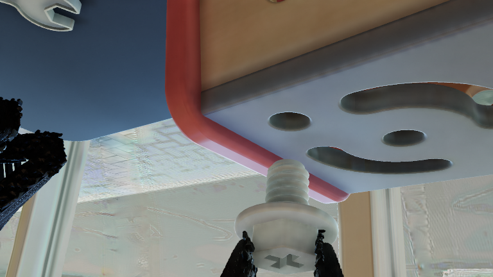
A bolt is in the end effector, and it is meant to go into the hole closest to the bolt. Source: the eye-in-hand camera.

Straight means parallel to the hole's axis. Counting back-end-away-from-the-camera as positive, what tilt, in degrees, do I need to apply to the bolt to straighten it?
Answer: 15 degrees
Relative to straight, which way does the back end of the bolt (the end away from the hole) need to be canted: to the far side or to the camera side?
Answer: Far side
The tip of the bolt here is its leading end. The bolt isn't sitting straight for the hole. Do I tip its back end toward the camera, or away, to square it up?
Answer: Away
